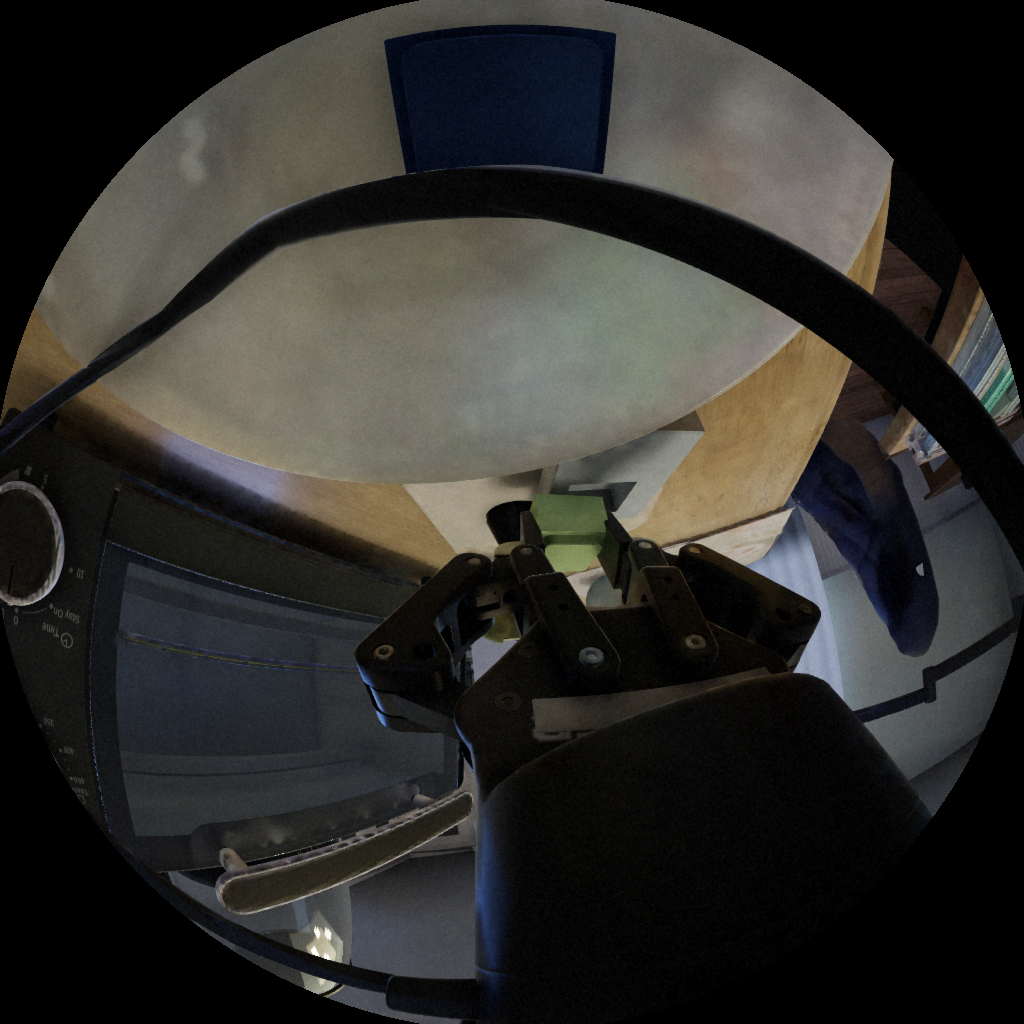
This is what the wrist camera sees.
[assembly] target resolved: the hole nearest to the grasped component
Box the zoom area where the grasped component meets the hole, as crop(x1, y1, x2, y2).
crop(400, 410, 670, 680)
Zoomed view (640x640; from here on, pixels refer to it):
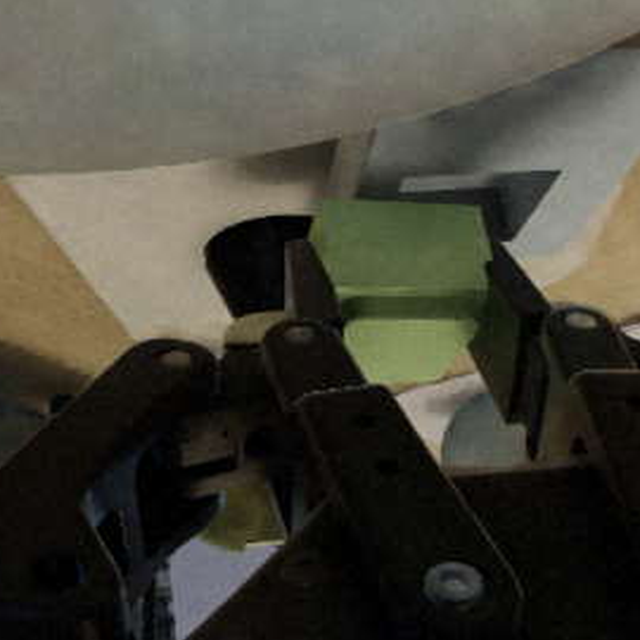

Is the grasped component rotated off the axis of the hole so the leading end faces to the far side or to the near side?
far side

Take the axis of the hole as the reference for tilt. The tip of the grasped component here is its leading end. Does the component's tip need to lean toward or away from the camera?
It needs to lean toward the camera.

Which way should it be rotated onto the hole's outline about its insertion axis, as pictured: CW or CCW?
CCW

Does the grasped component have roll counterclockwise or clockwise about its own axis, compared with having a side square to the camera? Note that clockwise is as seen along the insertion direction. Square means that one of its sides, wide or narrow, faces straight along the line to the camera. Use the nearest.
clockwise

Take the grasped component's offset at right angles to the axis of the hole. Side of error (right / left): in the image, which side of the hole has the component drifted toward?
Left

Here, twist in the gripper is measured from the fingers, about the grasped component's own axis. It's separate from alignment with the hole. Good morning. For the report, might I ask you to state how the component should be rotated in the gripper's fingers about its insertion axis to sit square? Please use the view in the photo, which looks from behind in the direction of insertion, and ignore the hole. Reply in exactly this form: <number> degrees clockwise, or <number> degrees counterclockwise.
8 degrees counterclockwise

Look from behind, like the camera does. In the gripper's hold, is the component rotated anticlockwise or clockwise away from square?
It's rotated clockwise by 8 degrees.

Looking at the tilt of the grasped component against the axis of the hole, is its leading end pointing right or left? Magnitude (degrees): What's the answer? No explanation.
1° left
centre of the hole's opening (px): [464, 212]
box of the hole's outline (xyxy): [373, 169, 563, 251]
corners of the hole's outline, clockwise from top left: [403, 177], [563, 169], [512, 241], [373, 251]
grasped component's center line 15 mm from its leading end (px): [391, 313]
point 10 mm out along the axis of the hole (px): [473, 256]
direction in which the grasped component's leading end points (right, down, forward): [-0.07, -0.82, 0.57]
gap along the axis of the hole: 6 mm
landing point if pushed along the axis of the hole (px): [375, 221]
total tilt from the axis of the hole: 10°
